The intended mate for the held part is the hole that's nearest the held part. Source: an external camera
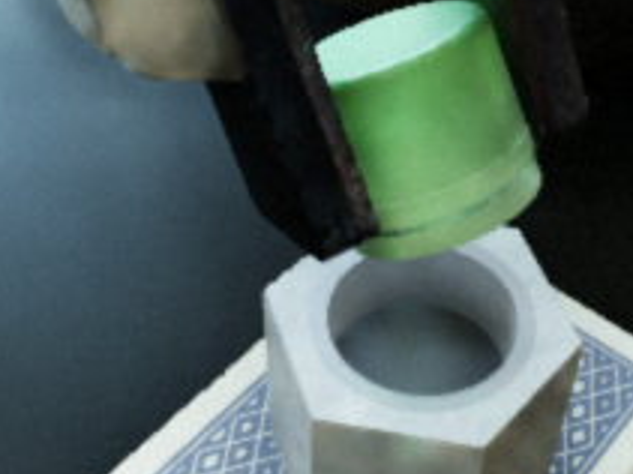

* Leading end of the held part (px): (444, 208)
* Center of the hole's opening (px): (423, 316)
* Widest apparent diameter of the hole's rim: 191 px
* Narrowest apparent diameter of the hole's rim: 150 px
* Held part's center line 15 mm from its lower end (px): (403, 98)
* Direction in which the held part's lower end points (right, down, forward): [0.32, 0.85, 0.41]
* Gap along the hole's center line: 24 mm
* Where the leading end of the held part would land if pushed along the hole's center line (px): (431, 327)
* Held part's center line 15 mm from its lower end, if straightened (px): (454, 118)
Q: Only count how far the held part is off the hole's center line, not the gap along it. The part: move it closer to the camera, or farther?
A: Farther
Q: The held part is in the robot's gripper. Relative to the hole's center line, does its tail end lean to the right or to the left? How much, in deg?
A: 25° left
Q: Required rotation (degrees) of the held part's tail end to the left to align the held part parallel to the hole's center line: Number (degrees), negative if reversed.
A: -25
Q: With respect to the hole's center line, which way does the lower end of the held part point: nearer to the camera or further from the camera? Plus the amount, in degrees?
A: 22° nearer
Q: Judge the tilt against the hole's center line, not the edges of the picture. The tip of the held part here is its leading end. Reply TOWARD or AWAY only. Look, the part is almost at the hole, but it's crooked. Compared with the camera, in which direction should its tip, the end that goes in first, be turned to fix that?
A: AWAY
